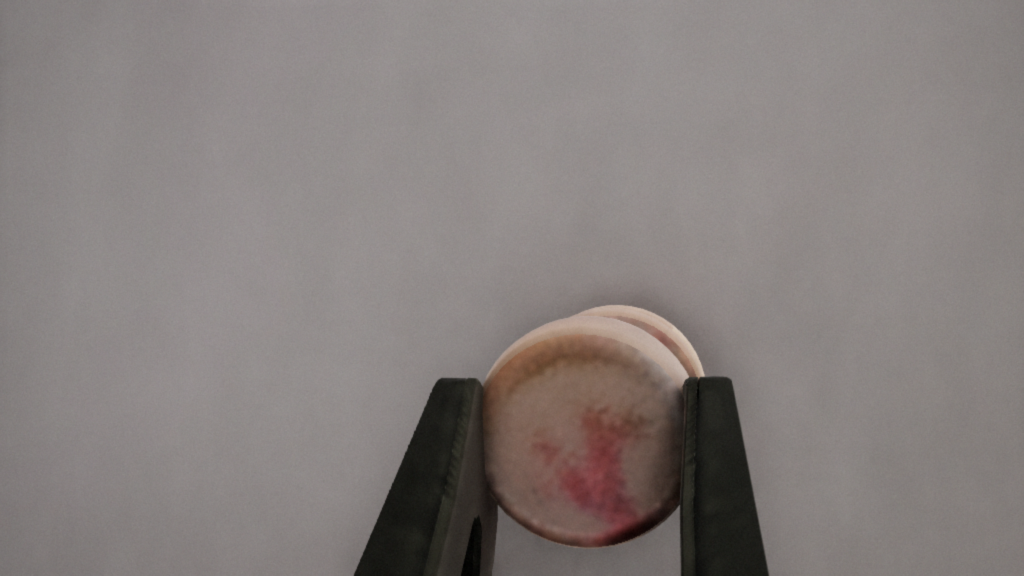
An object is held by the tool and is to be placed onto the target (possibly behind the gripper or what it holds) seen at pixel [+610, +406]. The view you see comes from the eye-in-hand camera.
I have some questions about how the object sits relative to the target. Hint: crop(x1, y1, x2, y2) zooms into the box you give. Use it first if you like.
crop(440, 180, 820, 560)
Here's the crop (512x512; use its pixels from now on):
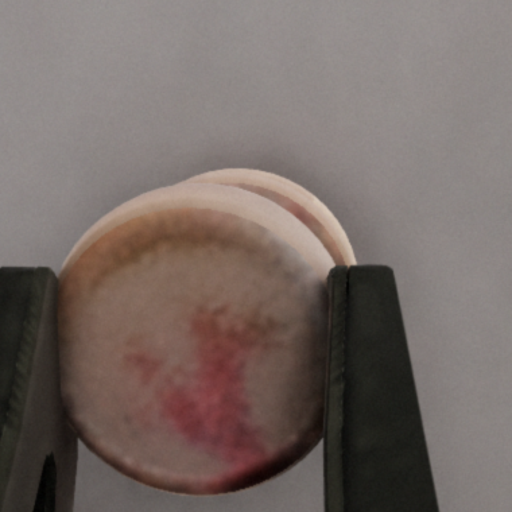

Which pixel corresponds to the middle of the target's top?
x=229, y=305

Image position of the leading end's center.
x=204, y=322

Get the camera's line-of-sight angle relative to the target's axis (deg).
7°

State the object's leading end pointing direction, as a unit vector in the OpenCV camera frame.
[0.17, -0.17, 0.97]

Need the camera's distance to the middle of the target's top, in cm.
16.2 cm

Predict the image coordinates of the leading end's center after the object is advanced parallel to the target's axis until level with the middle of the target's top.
x=210, y=295

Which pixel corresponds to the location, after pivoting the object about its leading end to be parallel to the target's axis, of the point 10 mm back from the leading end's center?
x=200, y=338

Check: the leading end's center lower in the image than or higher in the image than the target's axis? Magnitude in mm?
Higher, 1.0 mm

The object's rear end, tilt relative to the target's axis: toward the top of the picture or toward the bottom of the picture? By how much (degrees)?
Down, 9°

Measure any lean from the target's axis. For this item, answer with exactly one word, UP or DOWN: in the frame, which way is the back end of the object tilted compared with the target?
DOWN

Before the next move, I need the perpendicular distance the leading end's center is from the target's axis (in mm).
2.1 mm
